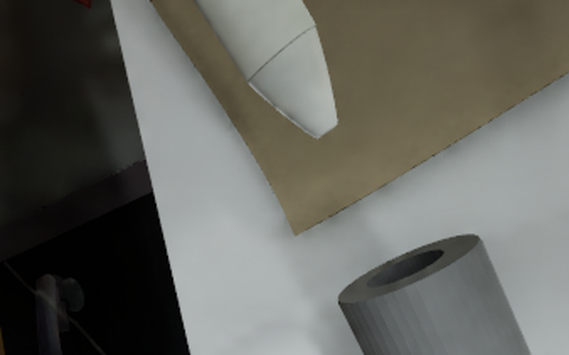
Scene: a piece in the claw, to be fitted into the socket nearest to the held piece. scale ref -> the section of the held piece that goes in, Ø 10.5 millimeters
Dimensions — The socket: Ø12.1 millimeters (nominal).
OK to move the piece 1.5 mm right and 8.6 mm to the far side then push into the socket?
No. Swing the piece's tail end 6° right and 8° to the far side, pivoting on its leading end. Then make that move, and push it straight in.

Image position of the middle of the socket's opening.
[403, 268]

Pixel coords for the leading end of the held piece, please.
[327, 131]

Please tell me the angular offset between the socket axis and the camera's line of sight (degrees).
77

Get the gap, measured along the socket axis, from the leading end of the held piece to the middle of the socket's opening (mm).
23.1

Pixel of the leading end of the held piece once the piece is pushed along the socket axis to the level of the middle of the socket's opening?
[399, 284]

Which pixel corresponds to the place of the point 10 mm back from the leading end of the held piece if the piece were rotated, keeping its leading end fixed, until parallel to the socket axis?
[293, 59]
